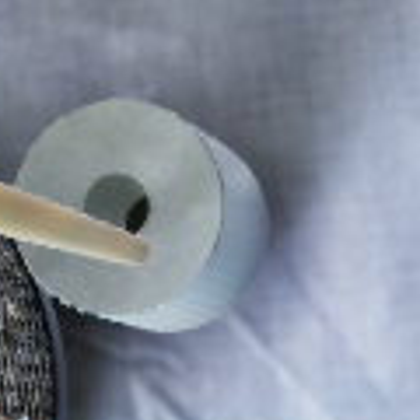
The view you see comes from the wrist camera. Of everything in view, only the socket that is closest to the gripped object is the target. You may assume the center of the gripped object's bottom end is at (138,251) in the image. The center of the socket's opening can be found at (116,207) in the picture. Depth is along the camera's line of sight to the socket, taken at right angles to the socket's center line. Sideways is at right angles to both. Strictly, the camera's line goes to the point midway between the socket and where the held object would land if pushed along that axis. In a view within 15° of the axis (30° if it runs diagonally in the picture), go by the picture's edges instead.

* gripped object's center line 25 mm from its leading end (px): (49,224)
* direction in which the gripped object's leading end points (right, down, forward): [0.43, 0.13, 0.89]
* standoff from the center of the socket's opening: 5 mm
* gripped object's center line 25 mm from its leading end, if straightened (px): (87,232)
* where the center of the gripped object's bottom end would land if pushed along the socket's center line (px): (147,255)
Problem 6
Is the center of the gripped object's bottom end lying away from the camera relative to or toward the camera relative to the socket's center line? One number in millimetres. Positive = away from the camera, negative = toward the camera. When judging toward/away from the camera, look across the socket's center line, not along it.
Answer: -6
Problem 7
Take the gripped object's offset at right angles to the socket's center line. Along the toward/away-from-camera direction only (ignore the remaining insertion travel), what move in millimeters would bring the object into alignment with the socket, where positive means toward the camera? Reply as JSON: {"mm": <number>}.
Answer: {"mm": -6}
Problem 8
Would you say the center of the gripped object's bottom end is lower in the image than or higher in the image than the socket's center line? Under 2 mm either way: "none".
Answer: lower
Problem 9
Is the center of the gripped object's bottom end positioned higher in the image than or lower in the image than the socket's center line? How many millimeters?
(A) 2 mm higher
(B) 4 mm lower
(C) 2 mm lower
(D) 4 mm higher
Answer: B
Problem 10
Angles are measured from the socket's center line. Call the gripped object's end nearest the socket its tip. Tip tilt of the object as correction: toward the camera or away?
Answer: As correction, the tip should be tilted 11.0° away from the camera.
